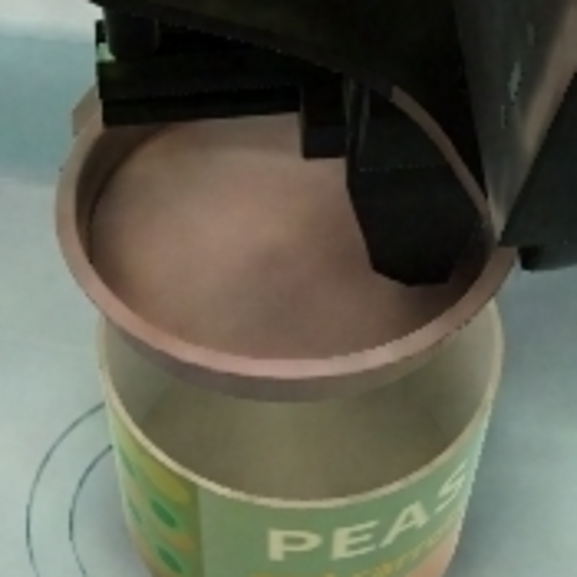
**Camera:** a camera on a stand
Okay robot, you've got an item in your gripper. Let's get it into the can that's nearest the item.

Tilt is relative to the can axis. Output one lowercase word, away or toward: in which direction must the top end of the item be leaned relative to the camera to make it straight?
toward
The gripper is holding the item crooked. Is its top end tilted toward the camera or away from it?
away
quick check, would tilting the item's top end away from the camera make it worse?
yes
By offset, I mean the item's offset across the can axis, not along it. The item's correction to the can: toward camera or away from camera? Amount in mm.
Toward camera, 4.1 mm.
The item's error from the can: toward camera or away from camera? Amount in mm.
Away from camera, 4.1 mm.
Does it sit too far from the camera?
Yes.
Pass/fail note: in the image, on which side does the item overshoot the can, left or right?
Left
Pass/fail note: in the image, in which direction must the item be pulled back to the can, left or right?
Right
